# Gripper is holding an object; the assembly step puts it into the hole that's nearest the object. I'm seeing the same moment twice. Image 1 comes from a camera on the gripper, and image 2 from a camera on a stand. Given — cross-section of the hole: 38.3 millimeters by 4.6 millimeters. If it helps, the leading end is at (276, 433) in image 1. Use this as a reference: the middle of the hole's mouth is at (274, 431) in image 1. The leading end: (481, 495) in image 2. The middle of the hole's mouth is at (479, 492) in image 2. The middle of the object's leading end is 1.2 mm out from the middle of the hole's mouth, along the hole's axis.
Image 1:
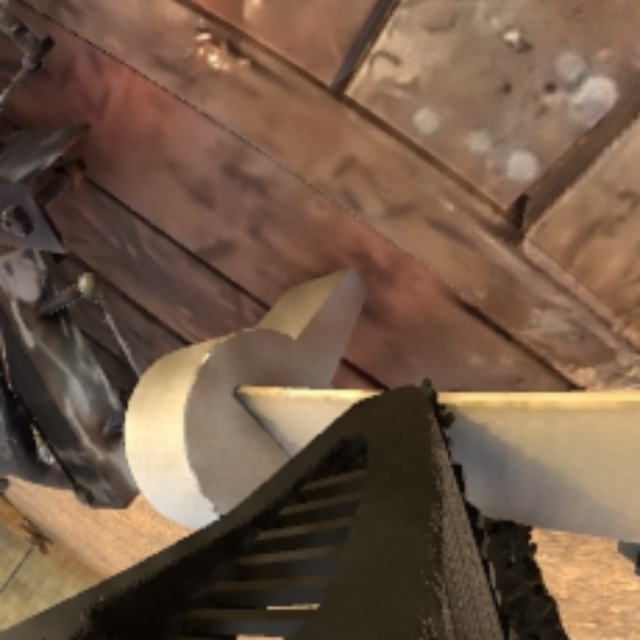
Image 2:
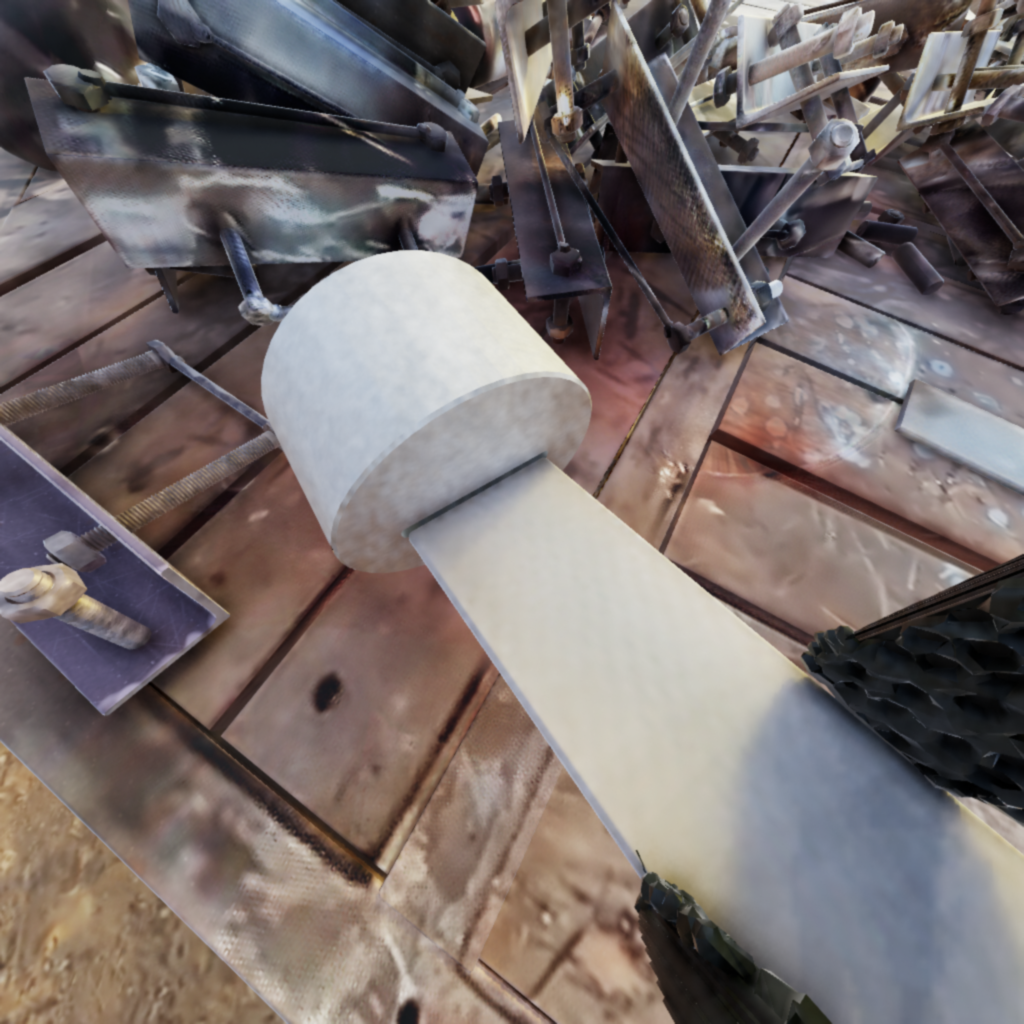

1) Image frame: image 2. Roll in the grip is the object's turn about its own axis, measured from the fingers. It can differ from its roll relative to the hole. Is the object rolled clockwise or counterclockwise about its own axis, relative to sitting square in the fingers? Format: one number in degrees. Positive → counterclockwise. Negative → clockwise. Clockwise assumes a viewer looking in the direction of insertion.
1
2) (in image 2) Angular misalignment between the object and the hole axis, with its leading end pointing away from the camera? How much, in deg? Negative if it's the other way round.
14
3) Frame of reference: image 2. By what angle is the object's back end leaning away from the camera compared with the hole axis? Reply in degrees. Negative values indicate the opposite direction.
-14
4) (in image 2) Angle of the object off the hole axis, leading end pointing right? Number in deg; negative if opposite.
-7
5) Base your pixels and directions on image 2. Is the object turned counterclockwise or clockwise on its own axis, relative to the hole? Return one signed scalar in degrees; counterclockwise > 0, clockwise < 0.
-5
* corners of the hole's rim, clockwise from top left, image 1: (237, 382), (314, 464), (309, 475), (230, 394)
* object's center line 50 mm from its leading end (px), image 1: (391, 452)
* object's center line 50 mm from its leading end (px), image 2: (665, 691)
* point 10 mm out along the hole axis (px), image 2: (503, 527)
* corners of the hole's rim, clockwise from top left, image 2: (399, 532), (548, 448), (546, 459), (404, 539)
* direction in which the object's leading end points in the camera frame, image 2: [-0.60, -0.62, 0.51]
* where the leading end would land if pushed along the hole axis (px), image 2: (479, 491)
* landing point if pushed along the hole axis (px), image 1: (273, 433)
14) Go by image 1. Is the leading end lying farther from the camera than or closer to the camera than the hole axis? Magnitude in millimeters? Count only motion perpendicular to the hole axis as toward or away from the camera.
closer, 0.5 mm
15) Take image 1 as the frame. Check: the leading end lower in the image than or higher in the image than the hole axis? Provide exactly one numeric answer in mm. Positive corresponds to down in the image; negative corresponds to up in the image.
0.5
